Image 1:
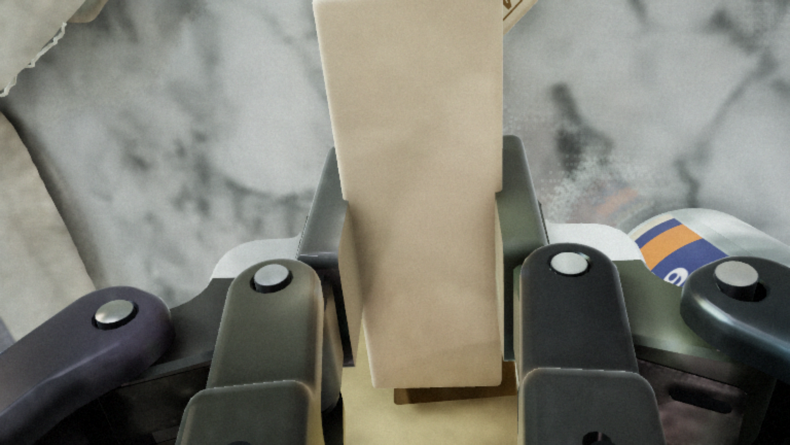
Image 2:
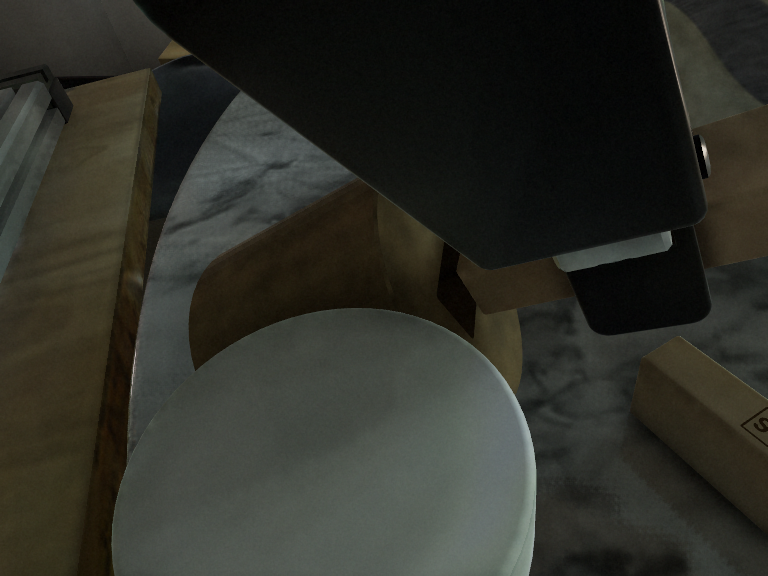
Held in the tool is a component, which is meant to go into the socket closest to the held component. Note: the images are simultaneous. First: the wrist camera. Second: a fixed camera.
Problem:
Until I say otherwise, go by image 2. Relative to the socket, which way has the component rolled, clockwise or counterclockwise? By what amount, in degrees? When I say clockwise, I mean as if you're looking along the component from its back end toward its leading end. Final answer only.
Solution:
1.0° clockwise
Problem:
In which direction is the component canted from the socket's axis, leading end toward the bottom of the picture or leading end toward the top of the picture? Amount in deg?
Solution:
6.9° up
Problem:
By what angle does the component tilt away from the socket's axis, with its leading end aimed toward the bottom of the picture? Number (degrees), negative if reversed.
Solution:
-6.9
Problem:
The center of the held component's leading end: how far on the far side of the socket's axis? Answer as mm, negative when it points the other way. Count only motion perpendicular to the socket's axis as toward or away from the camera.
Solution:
2
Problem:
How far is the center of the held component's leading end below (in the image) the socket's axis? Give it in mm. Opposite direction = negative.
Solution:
-3
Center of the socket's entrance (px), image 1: (454, 369)
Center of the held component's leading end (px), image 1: (436, 361)
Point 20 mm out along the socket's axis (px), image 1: (443, 303)
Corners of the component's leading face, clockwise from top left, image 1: (377, 337), (496, 333), (501, 388), (372, 390)
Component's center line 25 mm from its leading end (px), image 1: (429, 263)
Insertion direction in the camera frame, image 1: [0.17, 0.76, 0.63]
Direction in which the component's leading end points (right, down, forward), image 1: [0.09, 0.82, 0.57]
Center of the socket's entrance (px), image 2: (459, 278)
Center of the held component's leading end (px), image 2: (476, 256)
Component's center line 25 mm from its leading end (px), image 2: (588, 226)
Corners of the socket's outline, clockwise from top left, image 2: (447, 221), (479, 263), (473, 340), (436, 297)
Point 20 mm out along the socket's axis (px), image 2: (541, 246)
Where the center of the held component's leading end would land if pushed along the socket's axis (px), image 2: (456, 264)
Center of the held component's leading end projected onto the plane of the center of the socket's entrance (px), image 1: (439, 377)
